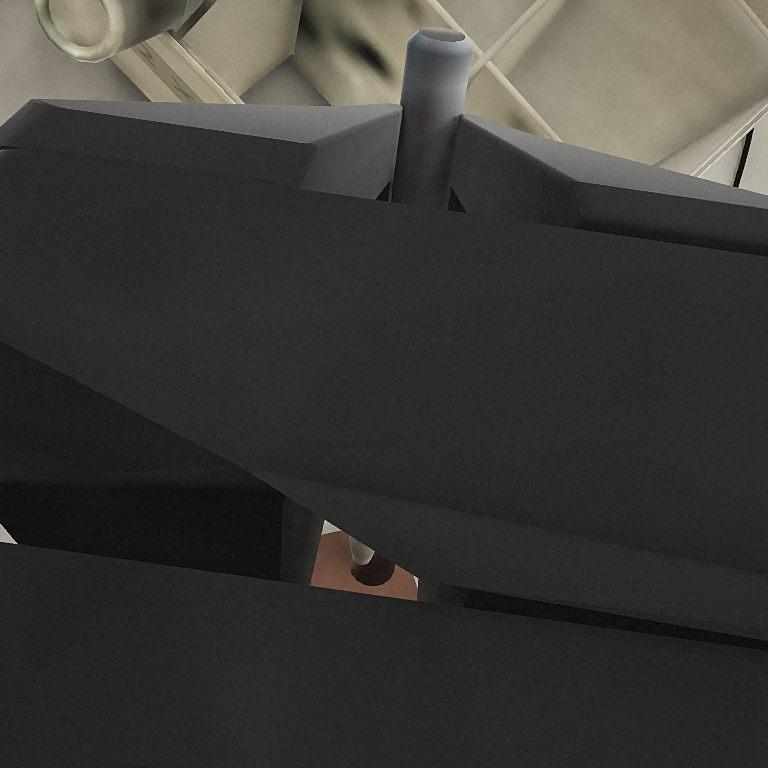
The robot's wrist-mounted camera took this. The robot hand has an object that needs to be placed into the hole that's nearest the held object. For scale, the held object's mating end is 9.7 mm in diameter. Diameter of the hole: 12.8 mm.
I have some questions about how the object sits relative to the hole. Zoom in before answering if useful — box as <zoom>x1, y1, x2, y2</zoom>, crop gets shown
<zoom>300, 510, 410, 620</zoom>
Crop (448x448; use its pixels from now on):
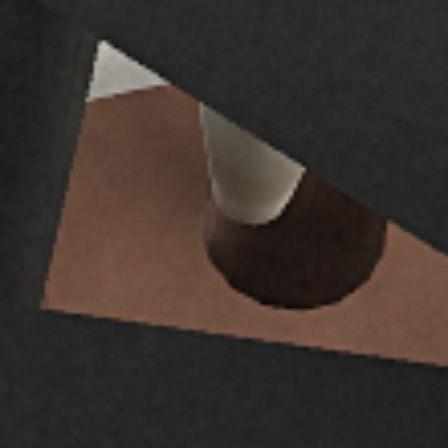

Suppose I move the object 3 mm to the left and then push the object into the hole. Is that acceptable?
Not yet. That move goes the wrong way. Tilt the object's rear end 5° nearer to the camera, pivoting on its leading end. Move the object 3 mm to the right. Then push it straight in.
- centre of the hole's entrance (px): (294, 222)
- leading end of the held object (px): (250, 192)
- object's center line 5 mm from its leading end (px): (257, 149)
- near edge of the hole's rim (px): (280, 310)
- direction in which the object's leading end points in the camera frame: [-0.11, 0.73, 0.67]
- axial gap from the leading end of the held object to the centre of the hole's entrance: 3 mm
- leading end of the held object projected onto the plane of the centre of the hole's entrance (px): (247, 214)
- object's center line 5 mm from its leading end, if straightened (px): (256, 155)
